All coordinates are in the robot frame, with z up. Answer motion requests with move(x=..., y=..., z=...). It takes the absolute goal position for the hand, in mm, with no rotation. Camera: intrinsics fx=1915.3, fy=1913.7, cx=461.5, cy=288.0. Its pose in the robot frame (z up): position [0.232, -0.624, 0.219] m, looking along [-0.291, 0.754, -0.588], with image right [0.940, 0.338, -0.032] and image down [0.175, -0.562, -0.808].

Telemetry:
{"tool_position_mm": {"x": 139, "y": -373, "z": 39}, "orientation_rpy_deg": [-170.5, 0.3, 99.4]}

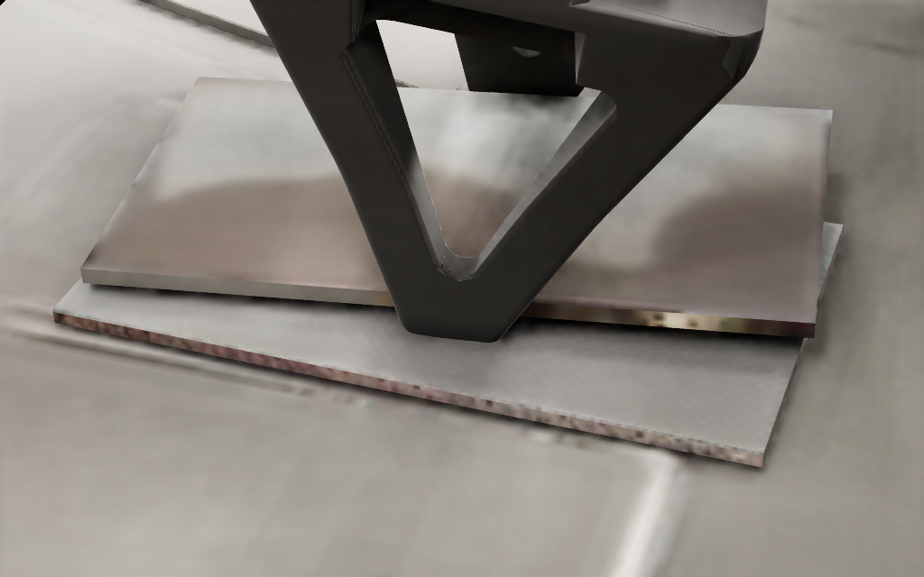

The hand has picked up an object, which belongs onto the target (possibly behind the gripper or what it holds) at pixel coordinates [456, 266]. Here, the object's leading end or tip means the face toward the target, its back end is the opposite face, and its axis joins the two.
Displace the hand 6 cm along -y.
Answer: move(x=139, y=-433, z=39)
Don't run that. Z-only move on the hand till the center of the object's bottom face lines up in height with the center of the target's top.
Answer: move(x=139, y=-373, z=36)
